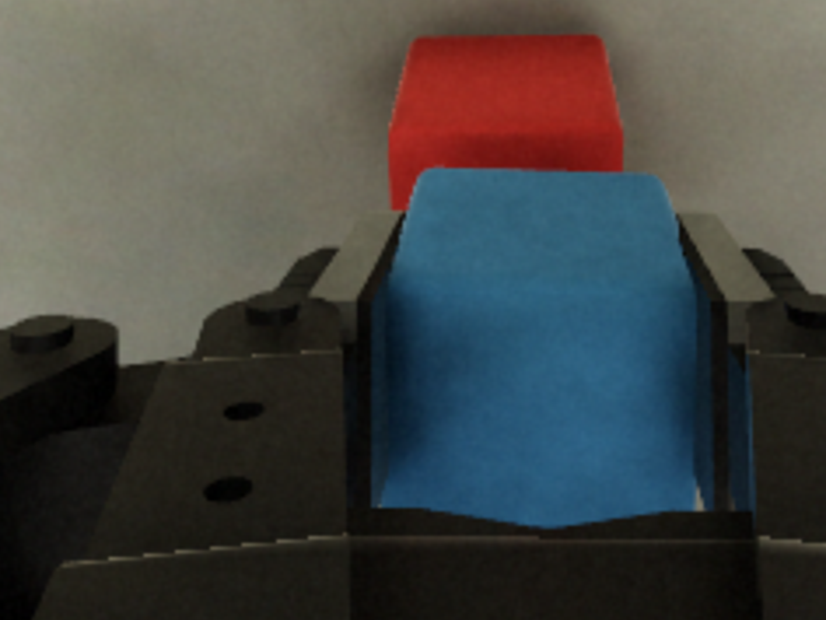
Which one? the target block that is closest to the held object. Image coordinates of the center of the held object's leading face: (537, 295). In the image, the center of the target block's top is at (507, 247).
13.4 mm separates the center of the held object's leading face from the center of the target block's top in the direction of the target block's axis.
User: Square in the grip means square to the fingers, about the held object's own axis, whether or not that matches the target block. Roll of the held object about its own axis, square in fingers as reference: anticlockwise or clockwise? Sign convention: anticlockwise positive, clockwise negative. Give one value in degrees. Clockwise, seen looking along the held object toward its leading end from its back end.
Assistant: -2

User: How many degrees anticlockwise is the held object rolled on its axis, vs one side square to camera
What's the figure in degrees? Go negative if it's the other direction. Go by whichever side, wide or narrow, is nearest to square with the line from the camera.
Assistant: -2

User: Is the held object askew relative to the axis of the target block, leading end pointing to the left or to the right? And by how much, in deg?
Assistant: 1° right

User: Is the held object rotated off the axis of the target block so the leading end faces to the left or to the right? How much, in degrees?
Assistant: 1° right

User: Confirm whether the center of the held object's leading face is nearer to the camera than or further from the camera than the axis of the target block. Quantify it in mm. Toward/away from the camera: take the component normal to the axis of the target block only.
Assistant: 2 mm nearer

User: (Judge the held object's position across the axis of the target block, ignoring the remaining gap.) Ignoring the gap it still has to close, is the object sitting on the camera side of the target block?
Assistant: Yes

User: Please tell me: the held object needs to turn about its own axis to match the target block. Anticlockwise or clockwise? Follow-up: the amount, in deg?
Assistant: 2° anticlockwise

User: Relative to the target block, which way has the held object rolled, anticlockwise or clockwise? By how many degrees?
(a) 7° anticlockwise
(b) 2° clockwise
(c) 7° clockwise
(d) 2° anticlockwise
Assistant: b

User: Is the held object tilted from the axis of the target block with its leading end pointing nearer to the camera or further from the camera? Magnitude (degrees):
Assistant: 10° further

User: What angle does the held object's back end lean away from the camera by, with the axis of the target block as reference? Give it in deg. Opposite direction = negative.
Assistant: -10
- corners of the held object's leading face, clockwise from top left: (419, 163), (662, 169), (652, 424), (416, 417)
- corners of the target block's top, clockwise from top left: (387, 135), (622, 132), (619, 351), (399, 354)
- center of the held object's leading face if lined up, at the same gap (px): (506, 305)
